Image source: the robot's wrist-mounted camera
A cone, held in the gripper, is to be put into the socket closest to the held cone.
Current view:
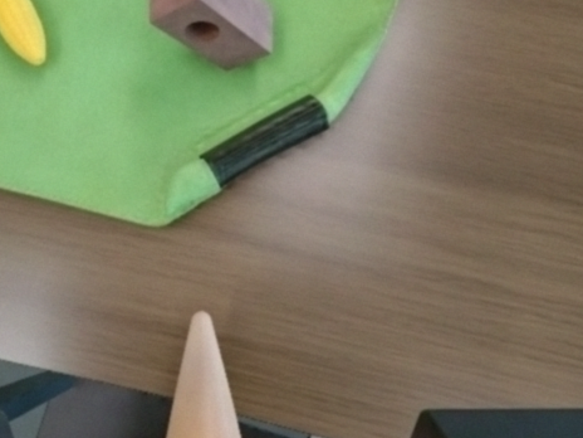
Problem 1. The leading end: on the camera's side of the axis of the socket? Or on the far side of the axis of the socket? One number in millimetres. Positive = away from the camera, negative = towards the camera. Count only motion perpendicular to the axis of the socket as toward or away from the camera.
-0.6

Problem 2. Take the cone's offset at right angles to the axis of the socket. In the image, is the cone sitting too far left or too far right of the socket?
Right

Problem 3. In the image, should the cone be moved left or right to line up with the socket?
Left

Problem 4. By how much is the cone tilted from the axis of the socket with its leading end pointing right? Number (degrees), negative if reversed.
-1.2

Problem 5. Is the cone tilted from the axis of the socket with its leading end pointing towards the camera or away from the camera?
away

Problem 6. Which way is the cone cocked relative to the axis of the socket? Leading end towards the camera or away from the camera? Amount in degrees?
13.2° away

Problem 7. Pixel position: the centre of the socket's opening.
(201, 32)

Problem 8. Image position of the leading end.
(201, 311)

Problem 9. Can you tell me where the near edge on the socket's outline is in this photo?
(201, 21)

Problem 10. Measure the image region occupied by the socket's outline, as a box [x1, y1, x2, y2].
[183, 21, 219, 42]

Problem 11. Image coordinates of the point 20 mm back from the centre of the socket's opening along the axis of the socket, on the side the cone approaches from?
(201, 88)

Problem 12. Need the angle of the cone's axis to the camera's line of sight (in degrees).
76.1

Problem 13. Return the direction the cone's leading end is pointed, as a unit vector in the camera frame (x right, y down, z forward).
[0.00, -0.95, 0.31]

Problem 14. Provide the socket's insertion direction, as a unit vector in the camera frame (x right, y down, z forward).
[0.01, -1.00, 0.09]

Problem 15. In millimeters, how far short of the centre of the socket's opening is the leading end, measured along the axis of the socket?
95.1 mm

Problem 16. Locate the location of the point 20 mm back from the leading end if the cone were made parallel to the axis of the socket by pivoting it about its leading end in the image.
(200, 374)

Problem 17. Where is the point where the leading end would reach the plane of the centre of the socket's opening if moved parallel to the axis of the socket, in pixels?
(203, 31)
